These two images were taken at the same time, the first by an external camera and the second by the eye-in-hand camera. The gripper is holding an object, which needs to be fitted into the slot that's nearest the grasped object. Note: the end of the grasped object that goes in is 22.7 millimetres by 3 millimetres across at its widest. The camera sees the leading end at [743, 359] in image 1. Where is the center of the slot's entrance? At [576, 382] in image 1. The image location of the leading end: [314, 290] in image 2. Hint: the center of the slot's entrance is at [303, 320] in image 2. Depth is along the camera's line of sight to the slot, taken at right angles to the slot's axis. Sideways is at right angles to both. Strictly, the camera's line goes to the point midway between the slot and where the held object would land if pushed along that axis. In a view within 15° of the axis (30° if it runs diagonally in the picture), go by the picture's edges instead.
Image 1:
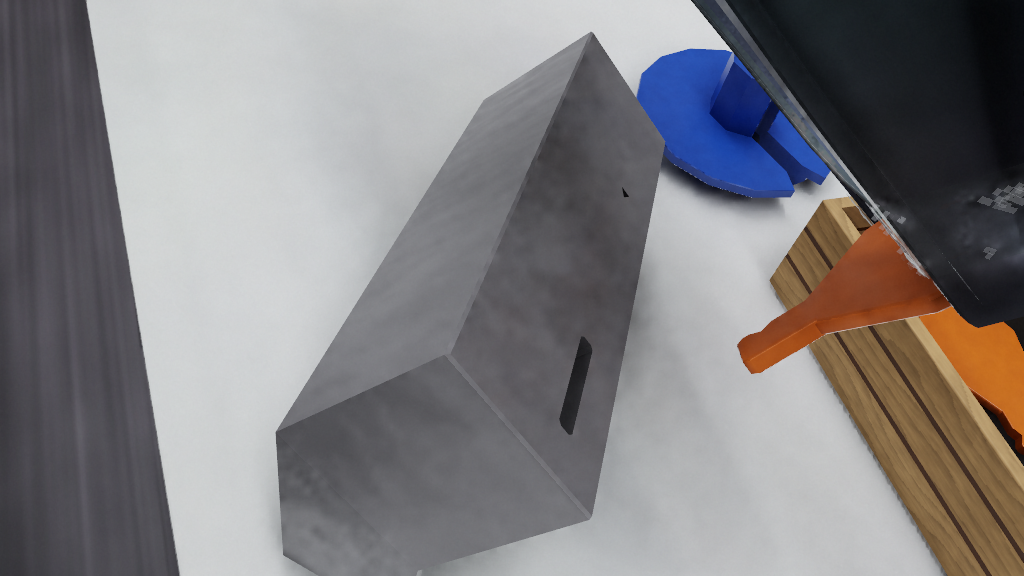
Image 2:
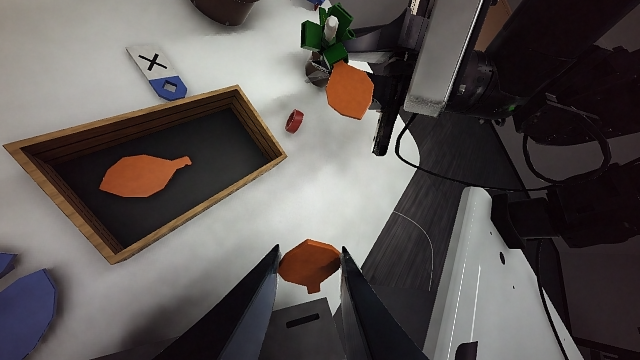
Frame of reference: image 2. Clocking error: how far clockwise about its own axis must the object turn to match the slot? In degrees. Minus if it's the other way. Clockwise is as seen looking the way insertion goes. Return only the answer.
-7.3
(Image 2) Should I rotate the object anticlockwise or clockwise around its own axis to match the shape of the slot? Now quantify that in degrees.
anticlockwise, 7.3°
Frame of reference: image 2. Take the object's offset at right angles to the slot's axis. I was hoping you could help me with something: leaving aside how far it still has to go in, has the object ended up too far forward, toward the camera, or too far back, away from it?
back
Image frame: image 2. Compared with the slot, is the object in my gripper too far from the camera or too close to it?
It's too far from the camera.
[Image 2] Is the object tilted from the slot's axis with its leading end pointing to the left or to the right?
right
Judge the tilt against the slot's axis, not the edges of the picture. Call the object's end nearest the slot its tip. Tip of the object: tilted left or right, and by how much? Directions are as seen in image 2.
Right by 10.4°
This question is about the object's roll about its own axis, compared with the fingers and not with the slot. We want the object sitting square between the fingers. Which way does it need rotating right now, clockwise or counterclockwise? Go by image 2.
It needs rotating clockwise, by 12.3°.
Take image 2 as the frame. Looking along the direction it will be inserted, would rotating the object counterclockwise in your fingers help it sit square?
No
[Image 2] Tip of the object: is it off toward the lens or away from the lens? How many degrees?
Away from the lens, 11.6°
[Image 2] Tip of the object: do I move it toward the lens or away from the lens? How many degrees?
Toward the lens, 11.6°
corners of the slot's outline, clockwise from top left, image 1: [581, 333], [593, 348], [571, 437], [558, 422]
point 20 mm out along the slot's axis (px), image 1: [677, 343]
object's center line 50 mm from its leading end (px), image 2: [308, 250]
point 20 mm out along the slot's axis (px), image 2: [308, 307]
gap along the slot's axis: 29.1 mm
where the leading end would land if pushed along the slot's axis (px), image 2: [305, 310]
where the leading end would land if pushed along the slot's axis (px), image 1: [590, 416]
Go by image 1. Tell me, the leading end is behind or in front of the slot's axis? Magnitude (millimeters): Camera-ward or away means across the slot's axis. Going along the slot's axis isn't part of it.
behind, 0.2 mm
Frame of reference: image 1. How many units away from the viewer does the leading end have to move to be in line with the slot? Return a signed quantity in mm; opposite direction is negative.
-0.2
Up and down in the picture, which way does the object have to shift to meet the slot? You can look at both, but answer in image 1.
Up
